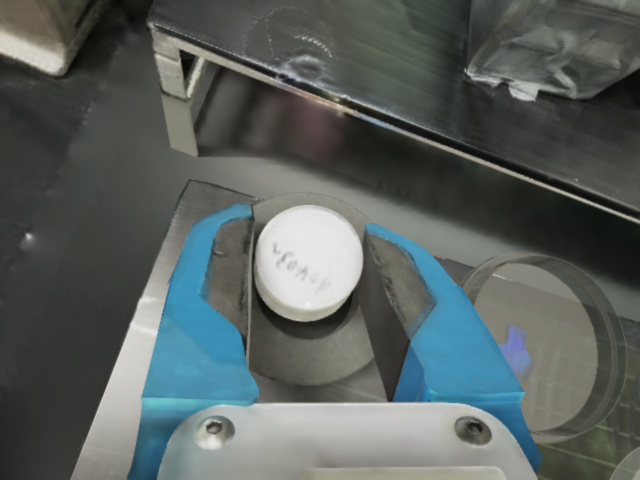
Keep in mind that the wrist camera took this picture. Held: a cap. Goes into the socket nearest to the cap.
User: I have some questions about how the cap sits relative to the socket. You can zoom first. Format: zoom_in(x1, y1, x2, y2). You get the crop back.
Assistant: zoom_in(150, 130, 390, 370)
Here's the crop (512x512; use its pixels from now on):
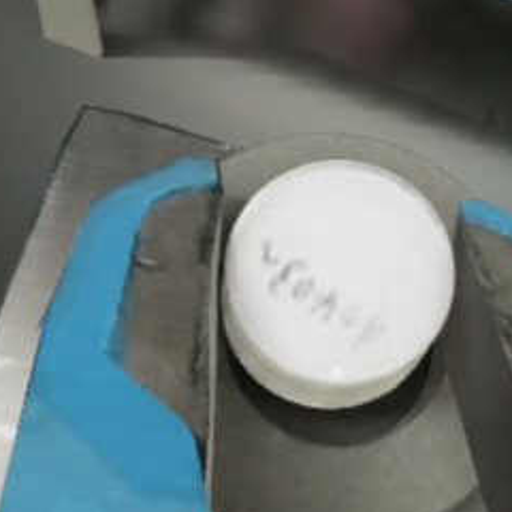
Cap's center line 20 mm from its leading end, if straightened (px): (352, 276)
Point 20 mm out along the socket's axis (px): (363, 308)
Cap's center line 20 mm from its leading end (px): (339, 274)

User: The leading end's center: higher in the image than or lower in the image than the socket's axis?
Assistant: Higher
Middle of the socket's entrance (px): (340, 327)

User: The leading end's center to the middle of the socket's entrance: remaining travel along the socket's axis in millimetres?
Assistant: Can't tell exactly from nearly end-on: probably 2 to 23 mm. A look from the side would settle it.
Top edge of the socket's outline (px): (341, 214)
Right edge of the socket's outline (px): (453, 331)
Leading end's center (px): (330, 299)
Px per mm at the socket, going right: 5.0
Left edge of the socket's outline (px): (222, 323)
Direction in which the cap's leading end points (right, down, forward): [-0.10, 0.28, 0.96]
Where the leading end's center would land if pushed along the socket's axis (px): (322, 307)

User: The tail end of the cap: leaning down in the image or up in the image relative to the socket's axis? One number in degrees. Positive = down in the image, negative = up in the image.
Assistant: -1
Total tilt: 7 deg
